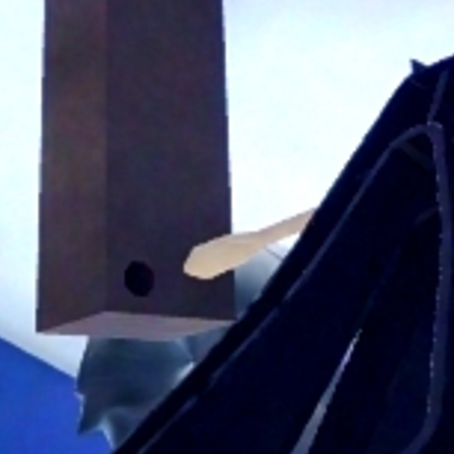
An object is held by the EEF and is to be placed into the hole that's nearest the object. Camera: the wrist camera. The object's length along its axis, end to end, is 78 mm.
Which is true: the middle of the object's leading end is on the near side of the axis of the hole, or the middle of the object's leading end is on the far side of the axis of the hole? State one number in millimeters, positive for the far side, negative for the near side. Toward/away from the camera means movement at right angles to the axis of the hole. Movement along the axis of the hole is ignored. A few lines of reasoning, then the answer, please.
Leading end at (187, 268), hole at (139, 279)
Gap along the axis ≈ 14.1 mm
Pushed straight in, it lands at (130, 286)
Its miss has a component of 10.9 px to the near side
Scale that way ≈ 5.23 px/mm
Offset = 10.9 / 5.23 = 2.1 mm
Answer: -2.1
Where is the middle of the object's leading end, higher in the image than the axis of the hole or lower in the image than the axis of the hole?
Lower
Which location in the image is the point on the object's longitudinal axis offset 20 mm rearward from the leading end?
(281, 230)
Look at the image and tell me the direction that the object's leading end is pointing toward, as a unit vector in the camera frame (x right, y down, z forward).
[-0.75, 0.36, 0.56]
